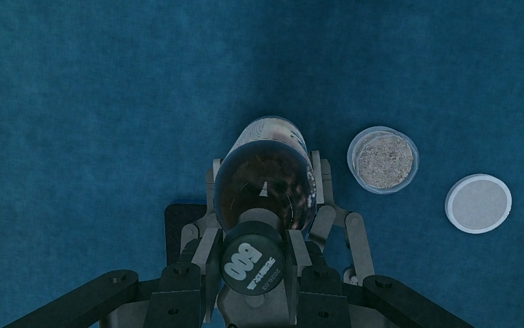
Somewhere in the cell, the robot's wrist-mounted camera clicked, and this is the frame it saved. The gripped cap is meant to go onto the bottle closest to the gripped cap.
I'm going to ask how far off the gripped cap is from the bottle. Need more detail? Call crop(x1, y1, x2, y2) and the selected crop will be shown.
crop(190, 180, 320, 310)
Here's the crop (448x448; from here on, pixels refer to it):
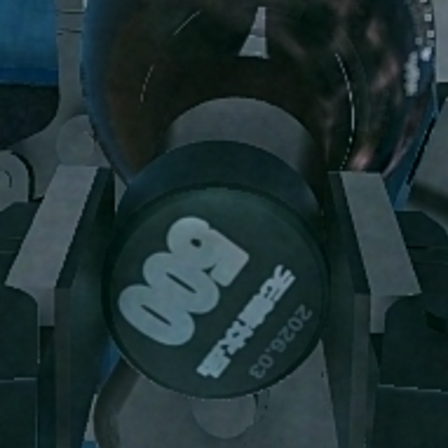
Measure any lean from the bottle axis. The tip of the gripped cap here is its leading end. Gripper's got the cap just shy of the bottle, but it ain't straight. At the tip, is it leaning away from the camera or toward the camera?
Away
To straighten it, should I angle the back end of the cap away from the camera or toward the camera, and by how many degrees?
Away from the camera, 4 degrees
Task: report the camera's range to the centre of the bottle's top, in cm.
17.0 cm
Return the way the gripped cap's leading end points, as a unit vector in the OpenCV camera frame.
[-0.01, -0.19, 0.98]
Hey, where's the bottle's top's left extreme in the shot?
x=150, y=165
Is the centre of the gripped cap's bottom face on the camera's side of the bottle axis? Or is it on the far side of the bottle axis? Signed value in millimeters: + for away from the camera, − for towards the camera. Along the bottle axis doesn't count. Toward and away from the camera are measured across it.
5.1
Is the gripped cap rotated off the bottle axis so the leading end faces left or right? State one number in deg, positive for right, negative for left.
-3
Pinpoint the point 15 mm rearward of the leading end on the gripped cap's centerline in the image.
x=216, y=294
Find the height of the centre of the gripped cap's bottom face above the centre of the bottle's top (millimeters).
8.3 mm
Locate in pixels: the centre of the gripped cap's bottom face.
x=218, y=240
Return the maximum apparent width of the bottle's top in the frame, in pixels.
176 px
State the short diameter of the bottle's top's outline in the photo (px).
161 px
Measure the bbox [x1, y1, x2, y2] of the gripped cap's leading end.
[112, 139, 324, 338]
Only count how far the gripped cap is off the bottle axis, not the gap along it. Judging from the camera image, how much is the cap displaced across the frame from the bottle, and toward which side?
1.2 mm toward the left
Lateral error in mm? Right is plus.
-1.2 mm
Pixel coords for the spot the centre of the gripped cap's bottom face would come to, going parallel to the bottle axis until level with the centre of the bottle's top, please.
x=223, y=211
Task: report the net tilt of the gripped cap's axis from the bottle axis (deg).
5°
